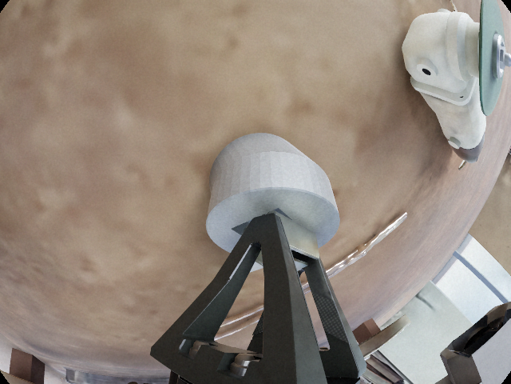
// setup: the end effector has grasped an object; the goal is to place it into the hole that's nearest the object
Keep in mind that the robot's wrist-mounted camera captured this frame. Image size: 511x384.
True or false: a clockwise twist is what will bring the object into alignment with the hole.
True
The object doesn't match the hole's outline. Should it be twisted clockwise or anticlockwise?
clockwise
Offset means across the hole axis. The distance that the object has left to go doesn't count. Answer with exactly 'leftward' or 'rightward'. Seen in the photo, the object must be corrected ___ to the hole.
leftward
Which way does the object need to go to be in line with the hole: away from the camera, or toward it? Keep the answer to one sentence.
It needs to go away from the camera.
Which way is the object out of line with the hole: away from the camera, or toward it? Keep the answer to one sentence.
It is out of line toward the camera.
